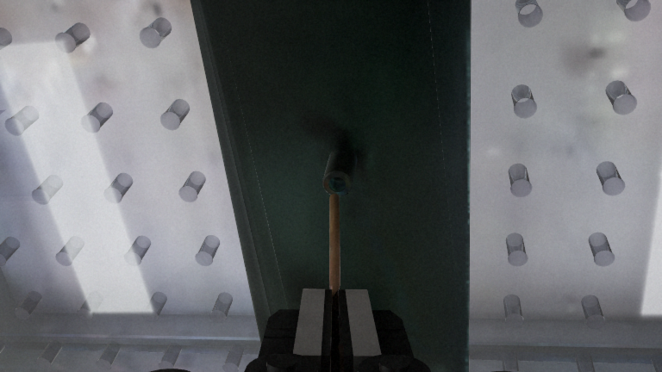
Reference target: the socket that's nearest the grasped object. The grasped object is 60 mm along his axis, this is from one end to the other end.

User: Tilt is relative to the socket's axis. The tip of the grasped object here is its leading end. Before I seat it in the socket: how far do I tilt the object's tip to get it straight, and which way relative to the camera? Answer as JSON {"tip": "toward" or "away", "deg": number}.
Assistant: {"tip": "away", "deg": 14}

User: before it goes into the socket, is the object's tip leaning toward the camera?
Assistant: yes

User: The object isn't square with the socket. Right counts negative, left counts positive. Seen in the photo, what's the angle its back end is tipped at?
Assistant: -10°

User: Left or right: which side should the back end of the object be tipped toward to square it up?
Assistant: Left
